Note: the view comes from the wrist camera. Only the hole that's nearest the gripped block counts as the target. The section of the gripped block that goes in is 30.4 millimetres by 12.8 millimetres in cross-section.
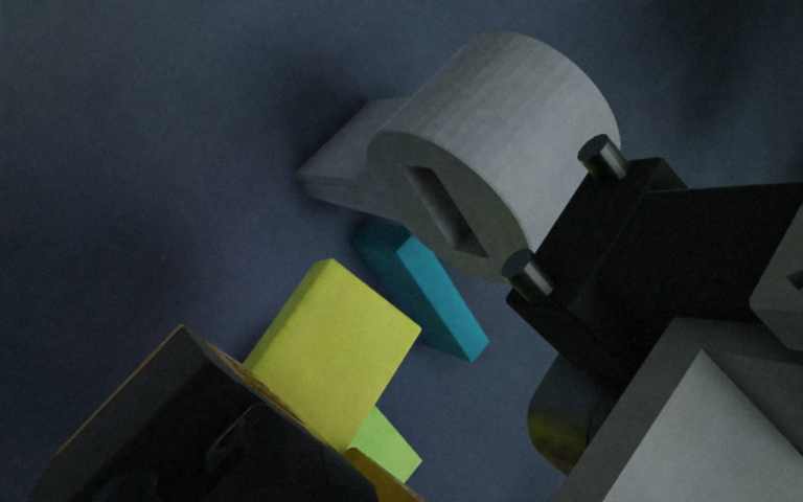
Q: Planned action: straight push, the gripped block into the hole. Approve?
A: Not yet. Tilt the gripped block's rear end 8 deg left, pivoting on its leading end. Turn it 20 deg clockwise, as seen from its rear end. Shift the gripped block 2 mm away from the camera. Then push it straight in.

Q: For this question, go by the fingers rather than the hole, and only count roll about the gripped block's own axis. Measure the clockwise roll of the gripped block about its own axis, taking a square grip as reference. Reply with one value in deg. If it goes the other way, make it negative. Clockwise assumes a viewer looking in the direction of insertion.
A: -7

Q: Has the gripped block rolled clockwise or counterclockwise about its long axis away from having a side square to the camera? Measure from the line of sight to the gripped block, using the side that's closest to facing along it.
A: Clockwise
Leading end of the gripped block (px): (369, 293)
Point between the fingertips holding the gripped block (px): (286, 427)
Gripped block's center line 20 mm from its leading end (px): (326, 358)
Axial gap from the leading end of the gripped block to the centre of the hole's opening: 32 mm
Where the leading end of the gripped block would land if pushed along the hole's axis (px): (446, 209)
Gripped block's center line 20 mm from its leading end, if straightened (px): (317, 351)
